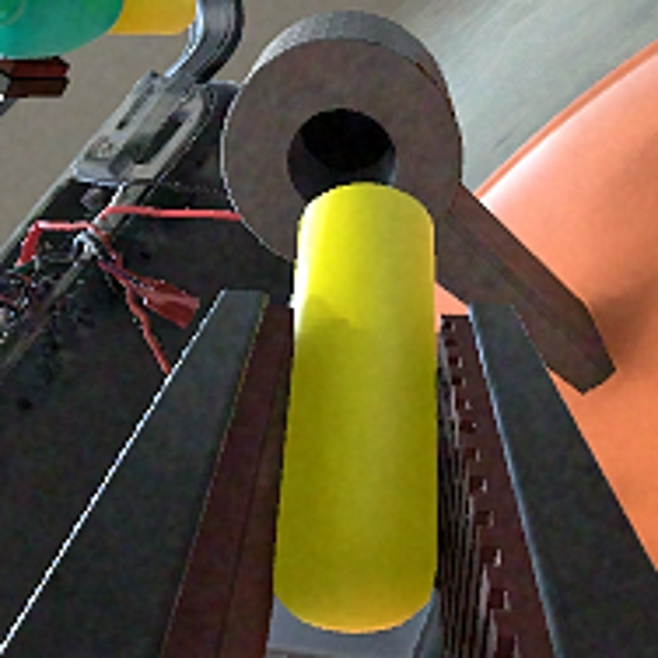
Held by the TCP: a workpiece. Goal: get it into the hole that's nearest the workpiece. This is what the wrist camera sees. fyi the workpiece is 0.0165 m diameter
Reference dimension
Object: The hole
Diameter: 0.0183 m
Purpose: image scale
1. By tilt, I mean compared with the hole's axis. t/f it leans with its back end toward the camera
false
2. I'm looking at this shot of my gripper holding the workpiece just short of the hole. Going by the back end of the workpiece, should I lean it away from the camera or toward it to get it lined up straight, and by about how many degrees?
Toward the camera, 23.5°
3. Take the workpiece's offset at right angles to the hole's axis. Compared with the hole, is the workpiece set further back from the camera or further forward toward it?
Further forward
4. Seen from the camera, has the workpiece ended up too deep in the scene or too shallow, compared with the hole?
Too shallow
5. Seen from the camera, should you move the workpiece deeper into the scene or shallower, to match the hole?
Deeper
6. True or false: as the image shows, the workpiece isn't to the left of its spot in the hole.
True
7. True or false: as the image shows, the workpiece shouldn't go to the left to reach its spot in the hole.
False
